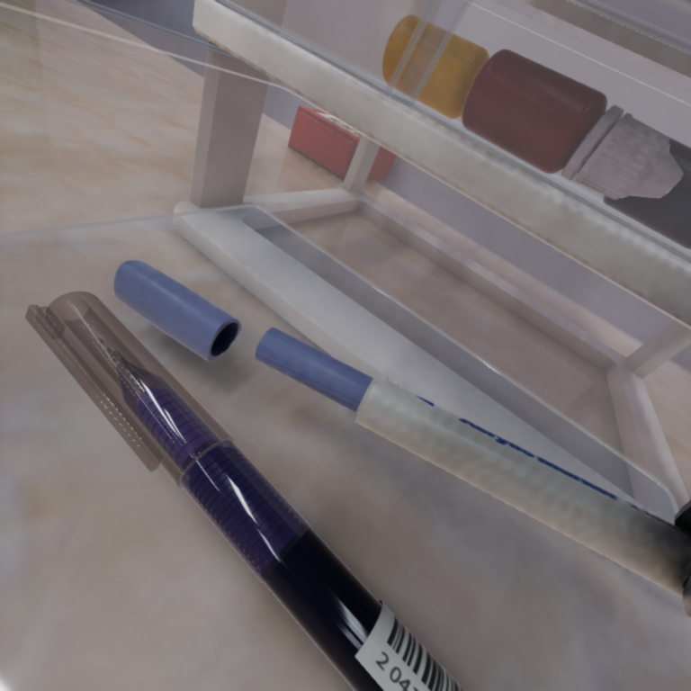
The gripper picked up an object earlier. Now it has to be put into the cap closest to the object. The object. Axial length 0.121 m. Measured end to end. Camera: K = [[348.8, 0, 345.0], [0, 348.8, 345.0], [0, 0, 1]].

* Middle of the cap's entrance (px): (225,339)
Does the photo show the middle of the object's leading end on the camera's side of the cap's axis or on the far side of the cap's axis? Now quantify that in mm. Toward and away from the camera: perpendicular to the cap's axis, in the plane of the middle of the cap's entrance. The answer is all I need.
Camera's side, 1.4 mm
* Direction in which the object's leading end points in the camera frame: [-0.88, -0.44, 0.15]
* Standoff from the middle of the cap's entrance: 9.7 mm
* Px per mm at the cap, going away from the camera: 1.5
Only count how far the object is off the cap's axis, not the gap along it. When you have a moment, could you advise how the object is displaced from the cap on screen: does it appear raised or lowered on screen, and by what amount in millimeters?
Raised, 4.5 mm
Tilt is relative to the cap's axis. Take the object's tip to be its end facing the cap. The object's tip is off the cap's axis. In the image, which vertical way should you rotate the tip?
Up
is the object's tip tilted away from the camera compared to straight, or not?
yes
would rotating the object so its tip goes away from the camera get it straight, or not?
no
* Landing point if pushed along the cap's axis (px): (233,323)
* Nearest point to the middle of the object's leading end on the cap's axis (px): (256,359)
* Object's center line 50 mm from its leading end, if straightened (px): (442,457)
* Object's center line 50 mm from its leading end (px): (454,442)
